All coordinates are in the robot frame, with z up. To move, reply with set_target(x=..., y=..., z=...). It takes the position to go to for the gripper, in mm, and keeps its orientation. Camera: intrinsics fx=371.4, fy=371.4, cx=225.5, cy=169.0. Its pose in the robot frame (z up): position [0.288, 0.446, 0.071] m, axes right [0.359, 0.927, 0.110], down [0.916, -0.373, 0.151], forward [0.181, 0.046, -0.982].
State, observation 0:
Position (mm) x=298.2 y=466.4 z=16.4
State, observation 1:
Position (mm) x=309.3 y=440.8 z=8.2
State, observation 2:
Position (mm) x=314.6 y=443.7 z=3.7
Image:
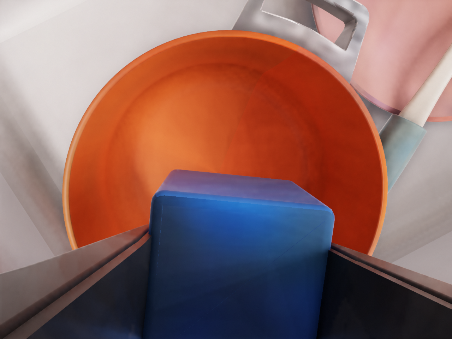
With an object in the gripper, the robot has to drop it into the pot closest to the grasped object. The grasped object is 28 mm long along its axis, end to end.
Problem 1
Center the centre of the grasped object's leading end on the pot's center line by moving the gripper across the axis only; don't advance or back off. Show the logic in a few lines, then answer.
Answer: Now at x=314.6 y=443.7 z=3.7
Move by x=-3.8 y=4.6 z=0.0
x: 314.6 - 3.8 = 310.8
y: 443.7 + 4.6 = 448.3
z: 3.7 + 0.0 = 3.7
Answer: set_target(x=310.8, y=448.3, z=3.7)
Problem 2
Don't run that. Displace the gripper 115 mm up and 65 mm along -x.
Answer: set_target(x=249.6, y=443.7, z=118.7)
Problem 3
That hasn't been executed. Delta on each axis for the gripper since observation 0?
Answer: x=16.4 y=-22.7 z=-12.7
